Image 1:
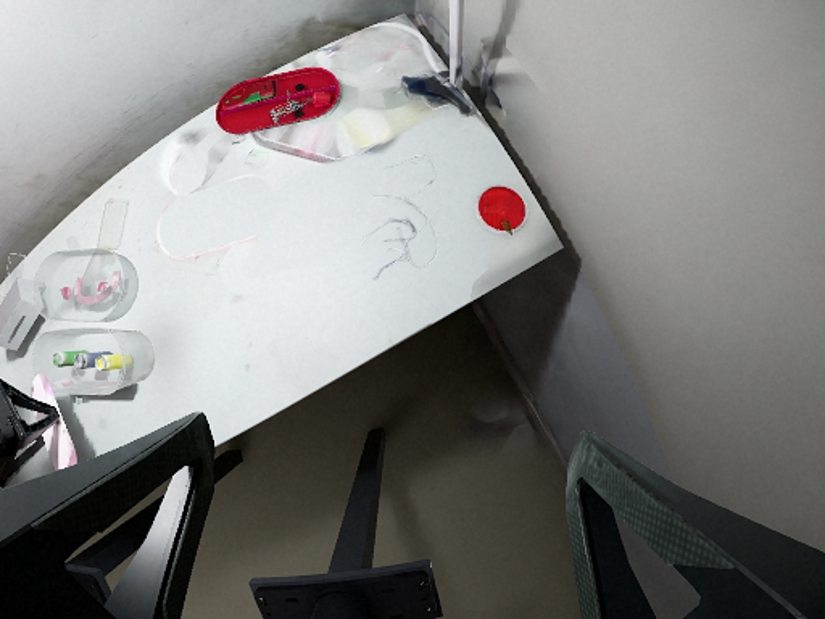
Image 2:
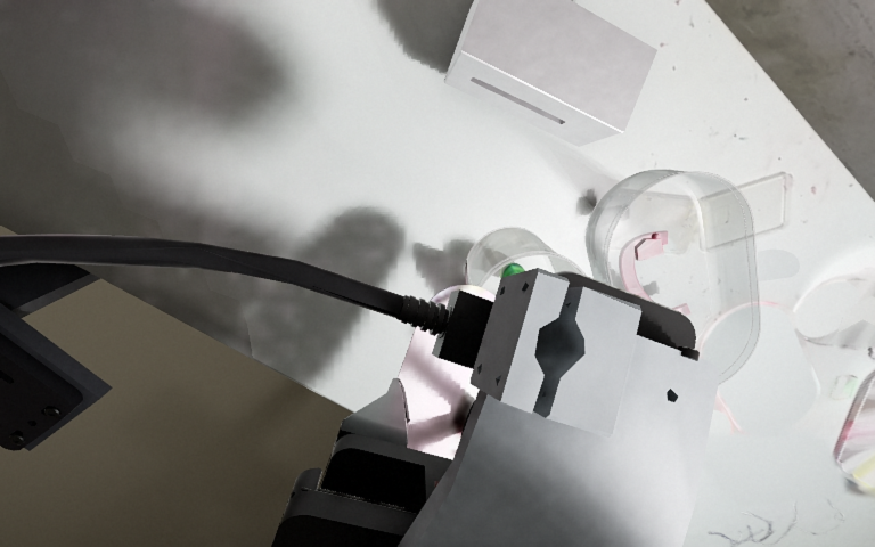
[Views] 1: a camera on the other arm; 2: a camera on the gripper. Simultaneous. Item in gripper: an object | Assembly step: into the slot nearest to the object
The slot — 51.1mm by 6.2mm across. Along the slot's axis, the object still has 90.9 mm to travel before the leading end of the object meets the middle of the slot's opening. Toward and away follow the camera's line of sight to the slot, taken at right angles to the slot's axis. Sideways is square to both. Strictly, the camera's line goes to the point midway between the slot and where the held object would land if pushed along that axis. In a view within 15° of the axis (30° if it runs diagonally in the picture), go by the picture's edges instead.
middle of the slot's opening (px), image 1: [16, 329]
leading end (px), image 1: [34, 378]
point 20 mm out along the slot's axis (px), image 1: [19, 341]
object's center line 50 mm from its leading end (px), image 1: [46, 413]
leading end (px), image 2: [480, 287]
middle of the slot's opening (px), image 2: [519, 101]
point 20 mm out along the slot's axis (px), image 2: [503, 141]
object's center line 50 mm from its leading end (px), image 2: [446, 378]
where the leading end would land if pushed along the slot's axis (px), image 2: [547, 112]
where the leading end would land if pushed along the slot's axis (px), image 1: [19, 321]
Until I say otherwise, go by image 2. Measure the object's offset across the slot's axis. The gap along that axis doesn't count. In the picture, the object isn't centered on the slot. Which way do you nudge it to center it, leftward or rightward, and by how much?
Leftward, 15 mm
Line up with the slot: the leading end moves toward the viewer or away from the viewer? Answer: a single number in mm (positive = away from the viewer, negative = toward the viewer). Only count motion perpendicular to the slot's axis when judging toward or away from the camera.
-2
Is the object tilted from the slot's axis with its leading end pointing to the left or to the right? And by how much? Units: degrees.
left, 1°
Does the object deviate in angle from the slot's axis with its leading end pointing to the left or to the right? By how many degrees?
left, 1°
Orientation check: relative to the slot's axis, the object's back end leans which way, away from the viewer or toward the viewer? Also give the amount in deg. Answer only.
toward, 1°
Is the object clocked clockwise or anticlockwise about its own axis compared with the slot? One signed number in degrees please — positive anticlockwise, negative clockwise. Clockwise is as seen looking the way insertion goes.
1
